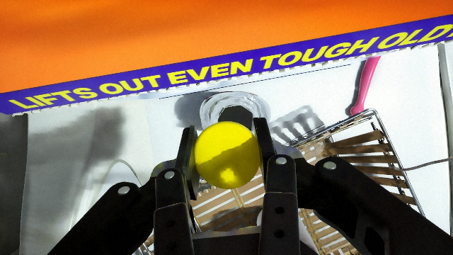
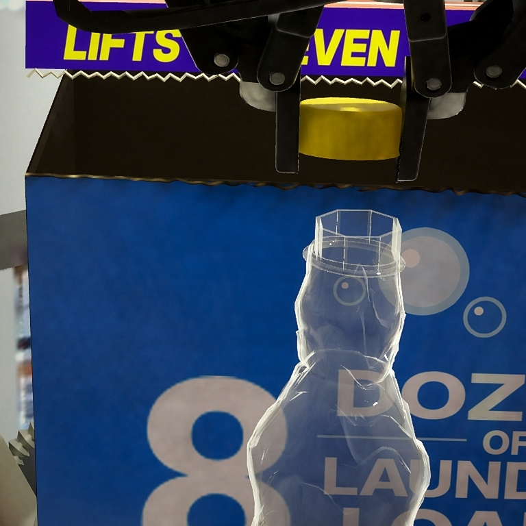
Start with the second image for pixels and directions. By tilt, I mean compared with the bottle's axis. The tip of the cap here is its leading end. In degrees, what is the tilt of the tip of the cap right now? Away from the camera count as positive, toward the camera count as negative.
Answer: -6°

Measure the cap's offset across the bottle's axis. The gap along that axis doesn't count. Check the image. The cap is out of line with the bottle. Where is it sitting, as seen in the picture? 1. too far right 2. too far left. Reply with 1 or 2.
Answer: 2

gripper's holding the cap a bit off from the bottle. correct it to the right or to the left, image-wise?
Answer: to the right

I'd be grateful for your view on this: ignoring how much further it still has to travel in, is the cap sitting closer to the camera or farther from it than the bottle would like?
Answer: closer
